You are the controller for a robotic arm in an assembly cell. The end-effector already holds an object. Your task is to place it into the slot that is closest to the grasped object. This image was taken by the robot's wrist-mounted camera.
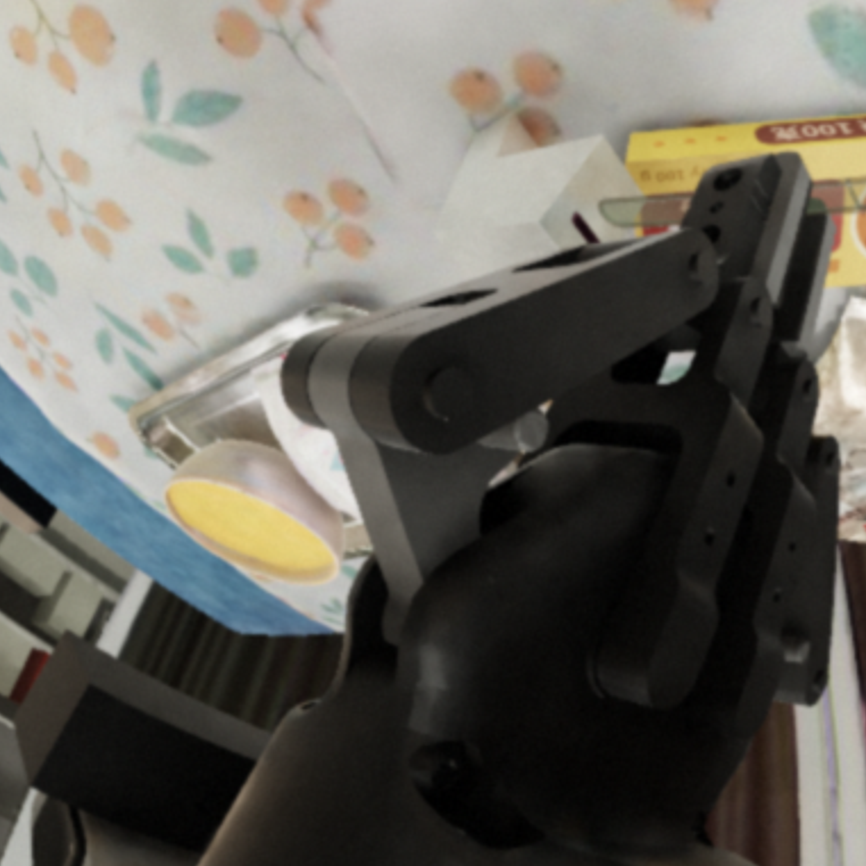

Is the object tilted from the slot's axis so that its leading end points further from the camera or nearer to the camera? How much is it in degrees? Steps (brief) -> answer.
Leading end at x=602, y=214
50 mm back along its center line: x=761, y=201
If it were straight, that would be at x=760, y=197
The difference has a component of 1.3 px further from the camera
At about 2.37 px/mm, that's 1.3 / 2.37 = 0.5 mm
Its tail end leans asin(0.5 / 50) = 1° that way, so its leading end points nearer to the camera
Answer: nearer, 1°
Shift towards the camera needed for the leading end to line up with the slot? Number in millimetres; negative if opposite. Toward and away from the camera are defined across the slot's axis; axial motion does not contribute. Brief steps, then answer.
Leading end at x=602, y=214, slot at x=587, y=234
Gap along the axis ≈ 0.2 mm
Pushed straight in, it lands at x=601, y=214
Its miss has a component of 15.5 px further from the camera
Scale that way ≈ 2.7 px/mm
Offset = 15.5 / 2.7 = 5.7 mm
Answer: 5.7
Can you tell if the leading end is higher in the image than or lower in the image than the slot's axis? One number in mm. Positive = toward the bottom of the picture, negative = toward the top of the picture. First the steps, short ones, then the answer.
Leading end at x=602, y=214, slot at x=587, y=234
Gap along the axis ≈ 0.2 mm
Pushed straight in, it lands at x=601, y=214
Its miss has a component of 17.9 px toward the top of the picture
Scale that way ≈ 3.76 px/mm
Offset = 17.9 / 3.76 = 4.8 mm
Answer: -4.8
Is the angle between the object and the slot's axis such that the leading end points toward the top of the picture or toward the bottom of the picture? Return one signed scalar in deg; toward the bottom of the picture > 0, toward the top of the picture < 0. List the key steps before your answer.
Leading end at x=602, y=214
50 mm back along its center line: x=761, y=201
If it were straight, that would be at x=760, y=197
The difference has a component of 3.9 px toward the bottom of the picture
At about 4.51 px/mm, that's 3.9 / 4.51 = 0.9 mm
Its tail end leans asin(0.9 / 50) = 1° that way, so its leading end points toward the top of the picture
Answer: -1
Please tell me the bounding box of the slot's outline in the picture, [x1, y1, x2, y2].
[574, 216, 601, 251]
